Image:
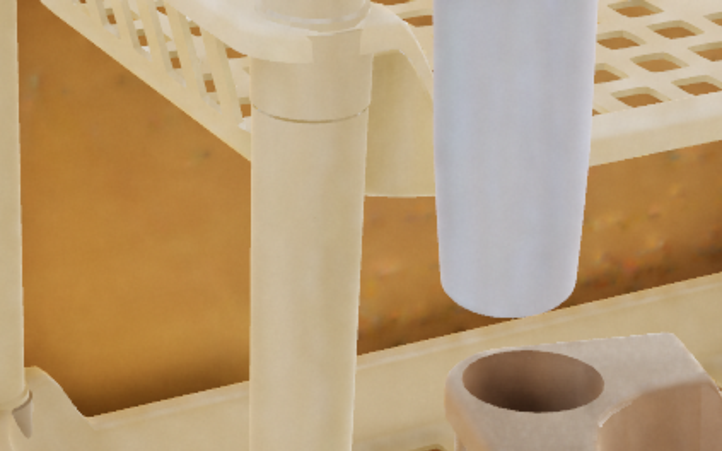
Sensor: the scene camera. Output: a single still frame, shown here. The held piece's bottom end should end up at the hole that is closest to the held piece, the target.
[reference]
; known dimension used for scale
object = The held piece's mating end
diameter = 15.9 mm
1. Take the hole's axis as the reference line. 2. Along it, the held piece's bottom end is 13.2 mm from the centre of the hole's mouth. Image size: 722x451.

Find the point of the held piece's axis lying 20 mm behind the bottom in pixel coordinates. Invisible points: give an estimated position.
(512, 126)
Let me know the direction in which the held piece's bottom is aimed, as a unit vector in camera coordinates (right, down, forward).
[0.03, 0.80, 0.60]
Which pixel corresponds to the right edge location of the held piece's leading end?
(576, 283)
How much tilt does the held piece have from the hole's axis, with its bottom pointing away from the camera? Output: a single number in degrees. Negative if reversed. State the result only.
10
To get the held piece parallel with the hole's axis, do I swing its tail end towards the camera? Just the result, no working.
No
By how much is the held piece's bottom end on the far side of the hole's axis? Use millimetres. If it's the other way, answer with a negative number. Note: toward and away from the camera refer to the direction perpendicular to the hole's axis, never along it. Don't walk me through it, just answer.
-2
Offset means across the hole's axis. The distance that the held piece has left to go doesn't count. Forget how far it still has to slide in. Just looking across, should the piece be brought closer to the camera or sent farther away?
farther away
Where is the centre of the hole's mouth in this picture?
(533, 381)
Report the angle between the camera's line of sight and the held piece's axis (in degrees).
56
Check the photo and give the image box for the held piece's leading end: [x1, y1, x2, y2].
[440, 243, 576, 319]
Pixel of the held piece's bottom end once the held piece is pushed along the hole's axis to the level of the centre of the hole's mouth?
(502, 386)
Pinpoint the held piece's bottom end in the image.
(508, 281)
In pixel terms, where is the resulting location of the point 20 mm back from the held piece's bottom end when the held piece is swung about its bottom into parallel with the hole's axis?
(517, 112)
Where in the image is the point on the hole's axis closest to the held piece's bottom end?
(539, 276)
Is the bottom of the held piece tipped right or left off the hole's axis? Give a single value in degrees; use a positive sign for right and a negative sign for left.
1
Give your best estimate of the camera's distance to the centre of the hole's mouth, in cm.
29.9 cm
